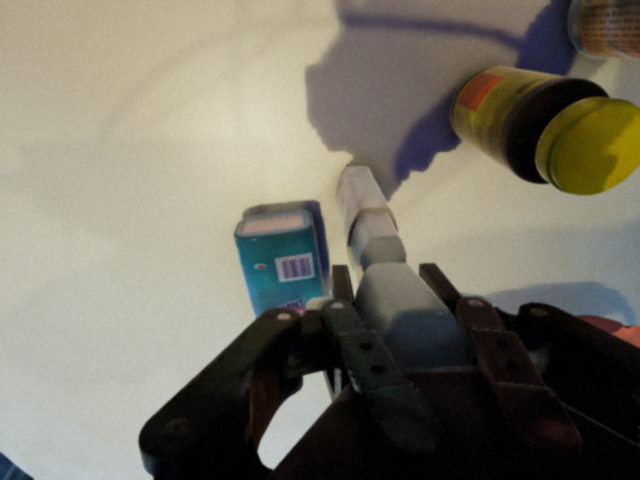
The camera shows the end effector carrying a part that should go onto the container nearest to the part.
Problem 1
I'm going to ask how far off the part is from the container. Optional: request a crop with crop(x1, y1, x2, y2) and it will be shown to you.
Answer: crop(270, 190, 540, 460)
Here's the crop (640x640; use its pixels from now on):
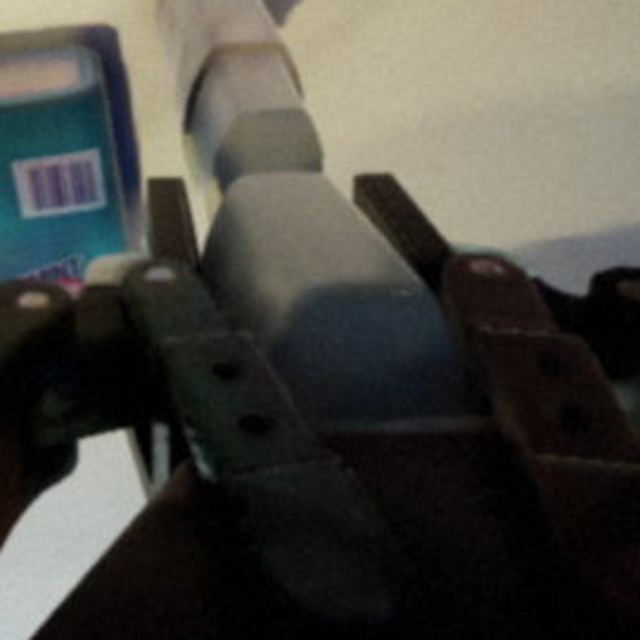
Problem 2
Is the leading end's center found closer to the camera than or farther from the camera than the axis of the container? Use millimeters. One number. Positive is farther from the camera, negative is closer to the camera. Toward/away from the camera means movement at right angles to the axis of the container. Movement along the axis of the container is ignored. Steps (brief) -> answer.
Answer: Leading end at (277, 294), container at (266, 191)
Gap along the axis ≈ 33.4 mm
Pushed straight on, it lands at (244, 186)
Its miss has a component of 11.2 px closer to the camera
Scale that way ≈ 3.82 px/mm
Offset = 11.2 / 3.82 = 2.9 mm
Final answer: -2.9
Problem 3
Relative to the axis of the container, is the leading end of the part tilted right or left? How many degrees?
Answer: 5° left
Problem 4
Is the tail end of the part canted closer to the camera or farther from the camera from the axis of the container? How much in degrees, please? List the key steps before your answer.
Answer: Leading end at (277, 294)
30 mm back along its center line: (327, 390)
If it were straight, that would be at (321, 435)
The difference has a component of 35.3 px closer to the camera
At about 4.67 px/mm, that's 35.3 / 4.67 = 7.6 mm
Its tail end leans asin(7.6 / 30) = 15° that way, so its leading end points farther from the camera
Final answer: 15° closer
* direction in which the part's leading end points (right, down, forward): [-0.05, -0.25, 0.97]
